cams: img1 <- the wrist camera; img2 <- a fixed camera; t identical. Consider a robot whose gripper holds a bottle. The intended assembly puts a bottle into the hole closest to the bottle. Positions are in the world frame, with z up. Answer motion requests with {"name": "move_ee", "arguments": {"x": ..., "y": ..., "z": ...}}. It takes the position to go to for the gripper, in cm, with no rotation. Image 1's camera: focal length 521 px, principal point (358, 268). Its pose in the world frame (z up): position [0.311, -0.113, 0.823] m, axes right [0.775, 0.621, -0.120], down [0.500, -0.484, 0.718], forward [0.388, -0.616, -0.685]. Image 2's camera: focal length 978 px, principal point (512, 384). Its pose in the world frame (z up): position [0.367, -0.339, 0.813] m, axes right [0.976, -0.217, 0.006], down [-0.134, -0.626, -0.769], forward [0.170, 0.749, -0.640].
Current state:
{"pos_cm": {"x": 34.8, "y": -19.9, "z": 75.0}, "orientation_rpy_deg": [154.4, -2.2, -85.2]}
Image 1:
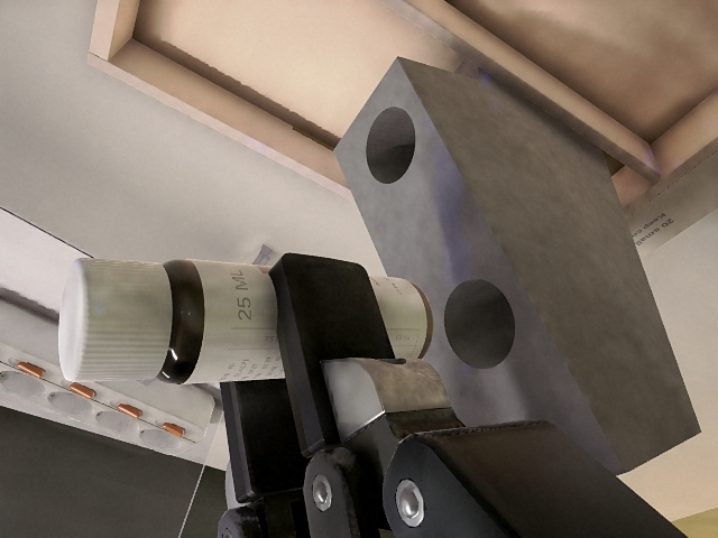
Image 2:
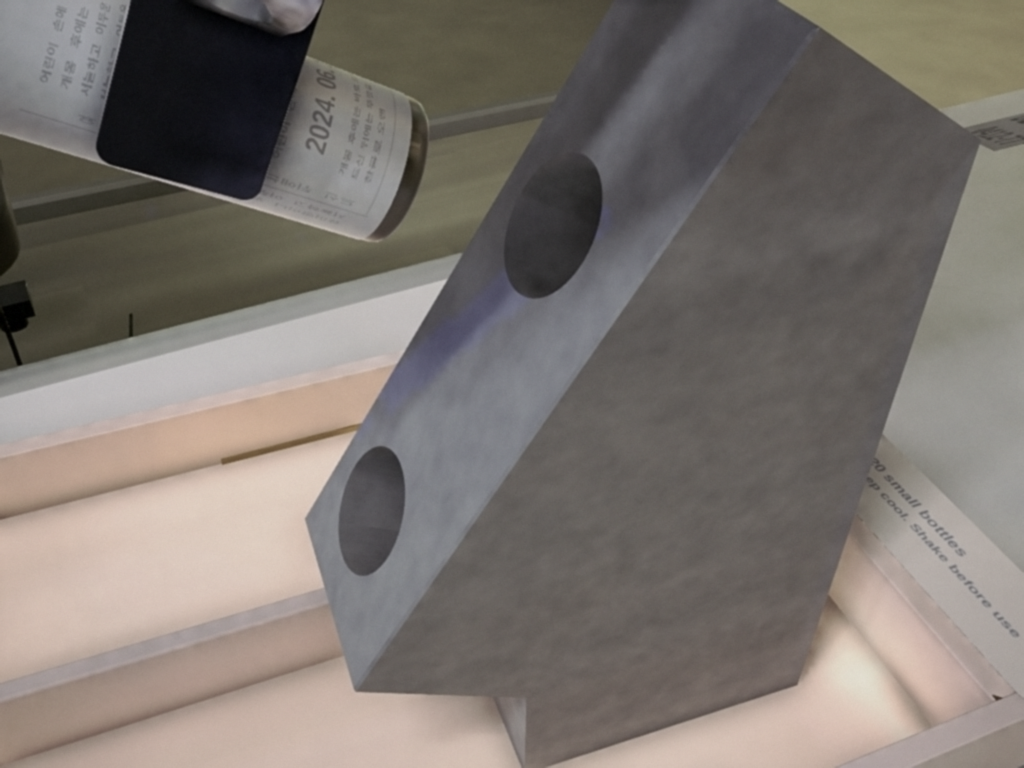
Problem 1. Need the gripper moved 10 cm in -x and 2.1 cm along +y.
{"name": "move_ee", "arguments": {"x": 24.8, "y": -17.8, "z": 75.0}}
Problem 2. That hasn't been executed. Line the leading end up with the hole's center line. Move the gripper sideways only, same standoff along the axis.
{"name": "move_ee", "arguments": {"x": 34.9, "y": -20.1, "z": 75.2}}
